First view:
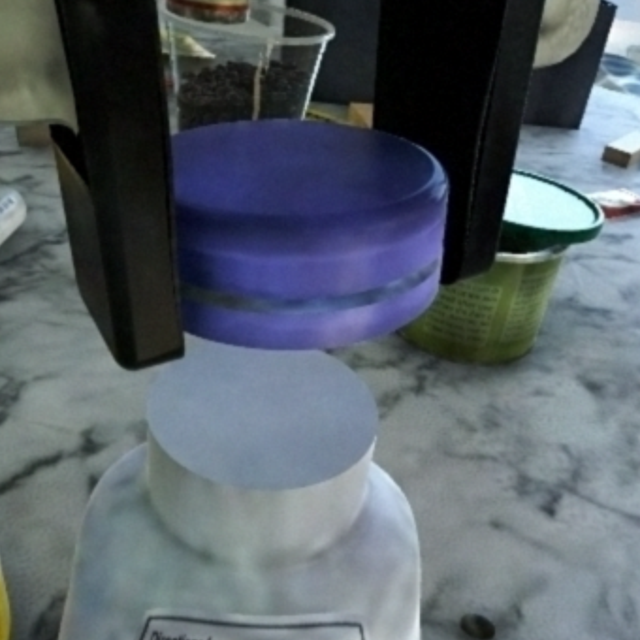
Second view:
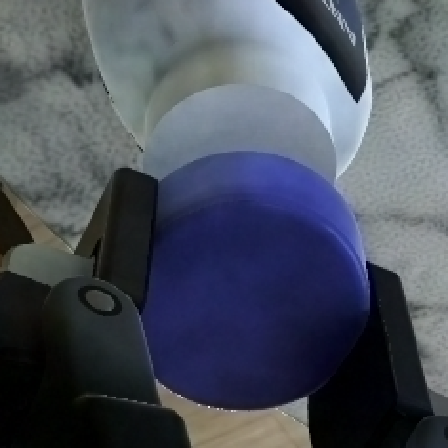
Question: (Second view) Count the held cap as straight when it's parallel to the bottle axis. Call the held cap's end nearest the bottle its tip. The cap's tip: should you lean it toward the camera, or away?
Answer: toward

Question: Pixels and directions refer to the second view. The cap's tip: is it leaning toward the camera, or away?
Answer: away

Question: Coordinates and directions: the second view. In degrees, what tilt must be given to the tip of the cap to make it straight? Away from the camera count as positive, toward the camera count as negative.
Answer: -6°

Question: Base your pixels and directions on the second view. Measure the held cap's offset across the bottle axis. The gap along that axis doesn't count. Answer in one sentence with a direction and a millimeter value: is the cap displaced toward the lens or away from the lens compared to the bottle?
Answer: It is displaced 1.8 mm away from the lens.

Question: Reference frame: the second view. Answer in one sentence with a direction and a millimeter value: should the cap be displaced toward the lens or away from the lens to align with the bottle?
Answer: It should be displaced 1.8 mm toward the lens.
